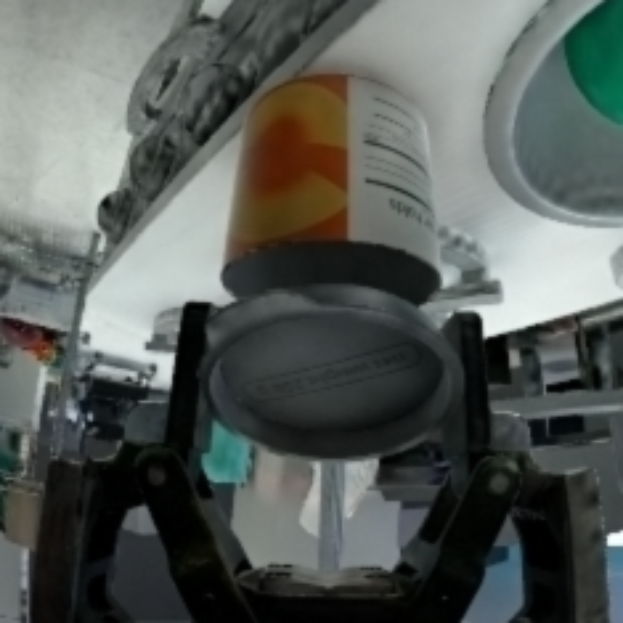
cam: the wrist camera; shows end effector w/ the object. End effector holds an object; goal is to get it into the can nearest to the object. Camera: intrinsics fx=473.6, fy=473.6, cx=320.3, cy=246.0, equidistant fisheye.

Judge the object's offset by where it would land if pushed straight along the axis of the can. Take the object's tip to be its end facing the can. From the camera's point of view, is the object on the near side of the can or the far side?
The near side.

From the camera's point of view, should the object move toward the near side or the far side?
Toward the far side.

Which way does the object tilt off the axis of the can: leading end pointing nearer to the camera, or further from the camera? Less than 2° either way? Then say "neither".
further

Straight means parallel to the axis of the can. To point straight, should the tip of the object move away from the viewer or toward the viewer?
toward
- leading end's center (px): [331, 371]
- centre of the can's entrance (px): [331, 288]
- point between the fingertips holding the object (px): [330, 299]
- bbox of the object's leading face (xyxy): [214, 283, 448, 431]
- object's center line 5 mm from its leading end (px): [330, 387]
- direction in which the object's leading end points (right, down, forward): [0.03, -0.59, 0.80]
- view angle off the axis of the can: 69°
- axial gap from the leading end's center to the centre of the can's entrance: 26.4 mm
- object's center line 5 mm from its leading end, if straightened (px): [330, 390]
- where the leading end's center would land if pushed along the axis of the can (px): [333, 277]
